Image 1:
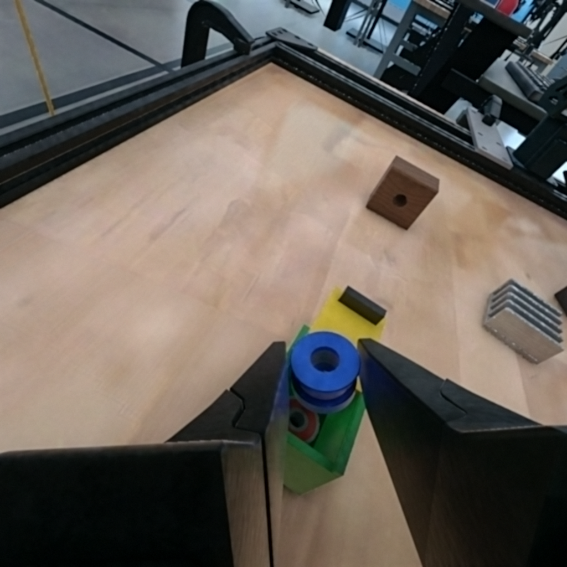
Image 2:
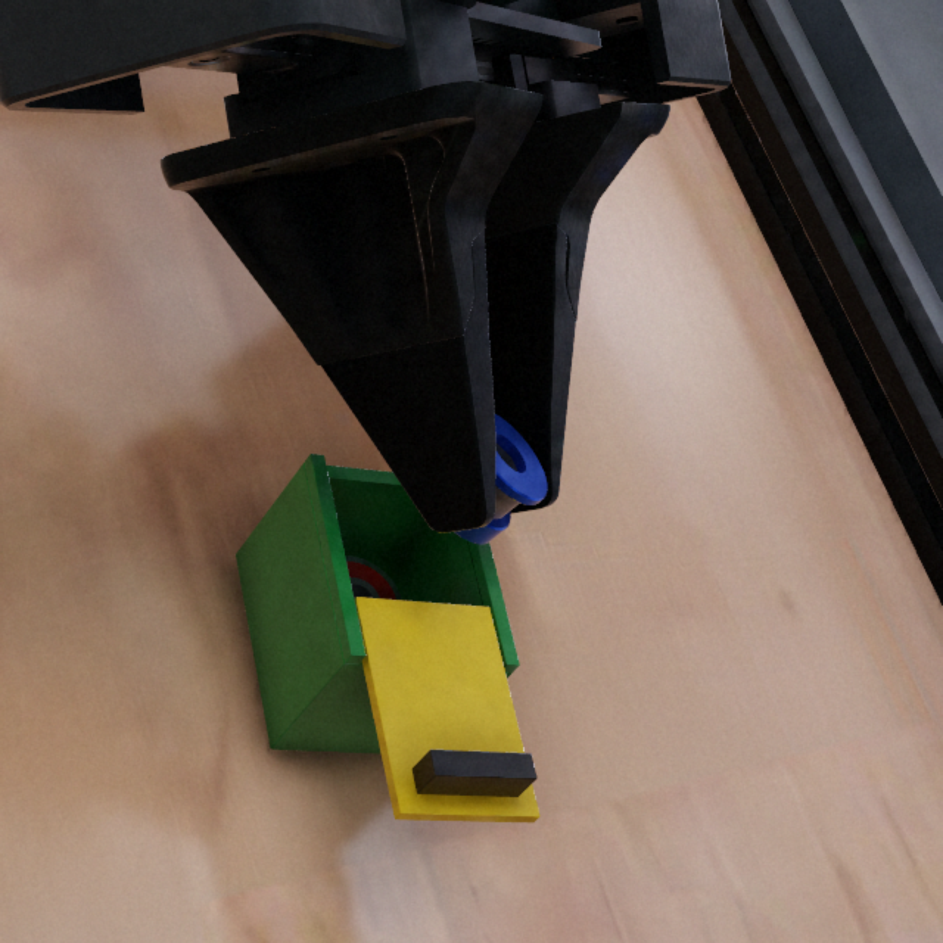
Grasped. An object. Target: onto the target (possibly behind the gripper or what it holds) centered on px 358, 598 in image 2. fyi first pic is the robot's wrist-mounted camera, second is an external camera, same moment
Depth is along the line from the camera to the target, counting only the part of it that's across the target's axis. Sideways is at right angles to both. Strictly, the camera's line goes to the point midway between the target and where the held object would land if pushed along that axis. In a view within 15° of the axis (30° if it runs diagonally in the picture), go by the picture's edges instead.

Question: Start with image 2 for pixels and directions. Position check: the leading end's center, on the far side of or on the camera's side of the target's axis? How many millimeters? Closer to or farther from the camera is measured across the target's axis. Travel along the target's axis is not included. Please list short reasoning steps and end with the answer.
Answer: Image 2: leading end at (452, 499), target at (358, 598)
Image 1: leading end at (323, 382), target at (297, 419)
Let g be the gap along the axis, d the offset away from image 2's camera, and s the offset to the right in image 2
s ≈ 1.5 mm
In image 2 it looks 24.1 mm out along the axis: 0.66 g + 0.75 d = 24.1
In image 1 it looks 13.2 mm out along the axis: 0.49 g - 0.8 d + 0.35 s = 13.2
Solving: g = 32.1 mm, d = 3.8 mm
Answer: 3.8 mm to the far side
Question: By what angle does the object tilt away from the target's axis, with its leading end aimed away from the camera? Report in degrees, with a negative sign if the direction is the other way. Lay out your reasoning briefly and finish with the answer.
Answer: If it were straight, the object would be seen about 45° from end-on
It's seen about 66° from end-on
Its tail end leans 66 - 45 = 21° away from the camera, so its leading end points towards the camera
Answer: -21
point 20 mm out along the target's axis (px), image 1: (319, 399)
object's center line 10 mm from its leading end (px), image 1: (324, 366)
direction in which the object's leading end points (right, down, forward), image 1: [0.05, 0.69, 0.72]
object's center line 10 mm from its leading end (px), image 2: (493, 466)
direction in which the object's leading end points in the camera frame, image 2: [-0.71, 0.58, 0.39]
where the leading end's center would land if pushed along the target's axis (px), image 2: (374, 591)
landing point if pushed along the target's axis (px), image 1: (287, 417)
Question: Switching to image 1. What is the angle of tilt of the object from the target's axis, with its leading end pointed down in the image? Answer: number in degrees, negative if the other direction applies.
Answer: 3
